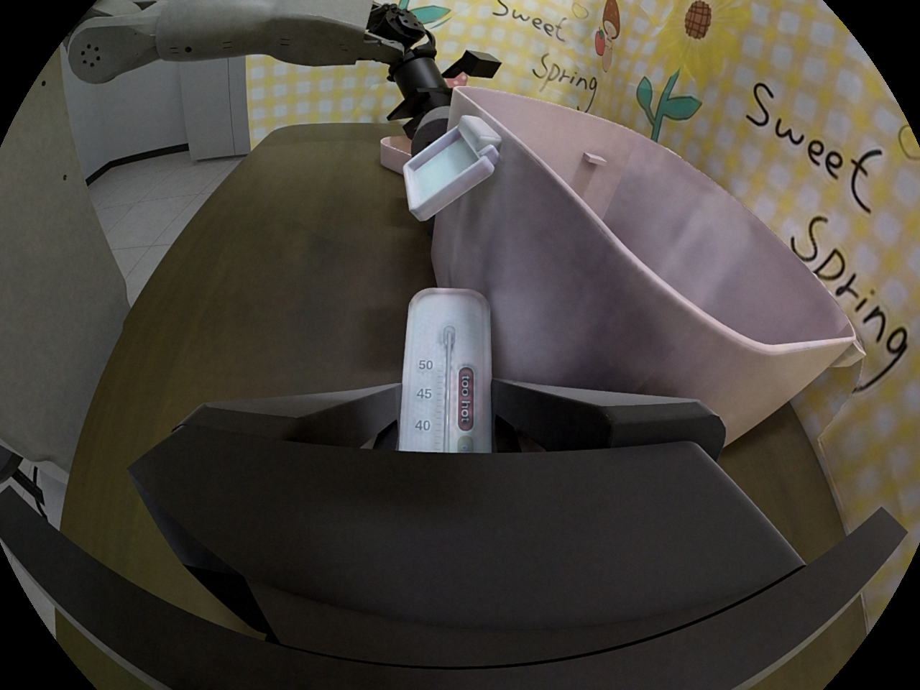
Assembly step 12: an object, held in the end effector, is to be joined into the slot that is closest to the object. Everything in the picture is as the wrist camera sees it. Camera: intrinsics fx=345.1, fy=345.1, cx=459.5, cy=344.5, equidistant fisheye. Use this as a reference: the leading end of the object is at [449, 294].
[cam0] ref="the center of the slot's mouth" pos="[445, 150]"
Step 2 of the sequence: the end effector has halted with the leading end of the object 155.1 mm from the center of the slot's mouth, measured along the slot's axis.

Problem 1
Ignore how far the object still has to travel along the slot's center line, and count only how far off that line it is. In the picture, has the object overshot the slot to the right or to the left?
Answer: It has overshot to the right.
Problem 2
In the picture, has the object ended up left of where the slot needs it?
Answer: No
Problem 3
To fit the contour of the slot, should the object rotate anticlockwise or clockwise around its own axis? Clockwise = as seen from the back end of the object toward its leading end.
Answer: clockwise
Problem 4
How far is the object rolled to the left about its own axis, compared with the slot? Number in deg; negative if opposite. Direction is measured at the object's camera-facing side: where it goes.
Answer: +7
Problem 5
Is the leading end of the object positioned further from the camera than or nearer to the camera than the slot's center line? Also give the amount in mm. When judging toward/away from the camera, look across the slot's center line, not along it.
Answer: further, 8.5 mm
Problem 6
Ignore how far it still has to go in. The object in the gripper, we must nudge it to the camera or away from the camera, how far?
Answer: To the camera, 8.5 mm.
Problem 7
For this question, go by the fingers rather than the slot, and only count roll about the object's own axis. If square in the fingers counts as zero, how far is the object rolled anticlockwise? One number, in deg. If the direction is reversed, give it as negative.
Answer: 0
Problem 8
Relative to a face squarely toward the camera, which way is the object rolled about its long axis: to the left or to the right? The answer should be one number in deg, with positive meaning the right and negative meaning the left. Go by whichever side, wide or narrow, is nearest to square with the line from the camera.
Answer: 0
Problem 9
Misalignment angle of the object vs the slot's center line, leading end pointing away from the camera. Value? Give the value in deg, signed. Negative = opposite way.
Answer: -16
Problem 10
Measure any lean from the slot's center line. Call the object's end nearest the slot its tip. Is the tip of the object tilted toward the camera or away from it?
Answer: toward
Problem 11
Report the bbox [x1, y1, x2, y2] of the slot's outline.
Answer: [424, 141, 467, 159]
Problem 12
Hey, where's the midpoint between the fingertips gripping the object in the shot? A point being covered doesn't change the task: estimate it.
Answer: [446, 400]
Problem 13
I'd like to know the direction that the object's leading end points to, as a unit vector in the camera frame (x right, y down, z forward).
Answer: [0.01, -0.91, 0.42]
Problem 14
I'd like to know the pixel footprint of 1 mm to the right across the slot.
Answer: 1.4
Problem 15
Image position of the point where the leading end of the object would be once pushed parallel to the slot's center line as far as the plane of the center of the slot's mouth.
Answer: [453, 161]
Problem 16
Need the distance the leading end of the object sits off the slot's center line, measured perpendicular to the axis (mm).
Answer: 10.5 mm
